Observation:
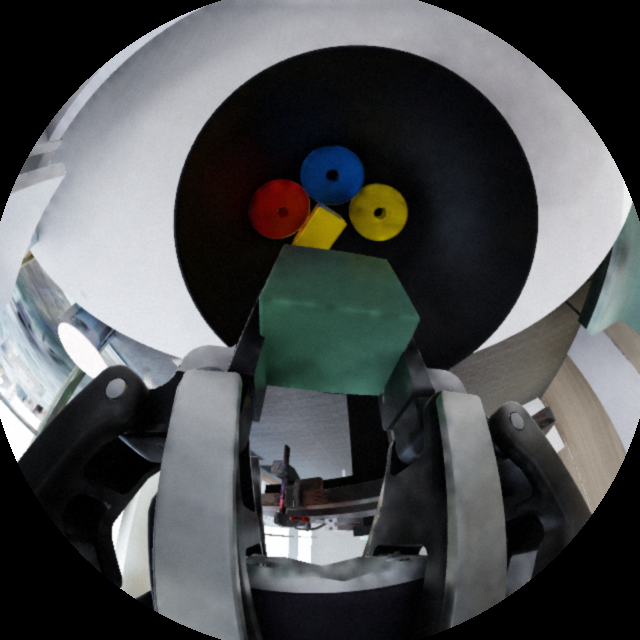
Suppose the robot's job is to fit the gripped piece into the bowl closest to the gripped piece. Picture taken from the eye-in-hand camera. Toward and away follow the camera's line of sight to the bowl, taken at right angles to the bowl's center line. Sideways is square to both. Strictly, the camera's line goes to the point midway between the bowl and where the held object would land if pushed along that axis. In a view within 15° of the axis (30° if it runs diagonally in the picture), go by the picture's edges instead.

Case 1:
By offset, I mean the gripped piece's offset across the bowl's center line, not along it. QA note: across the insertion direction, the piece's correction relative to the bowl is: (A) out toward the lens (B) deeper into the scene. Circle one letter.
A
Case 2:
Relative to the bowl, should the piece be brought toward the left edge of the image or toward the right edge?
It should be brought toward the right edge.
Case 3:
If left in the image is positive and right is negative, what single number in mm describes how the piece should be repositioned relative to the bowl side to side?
-22.3 mm
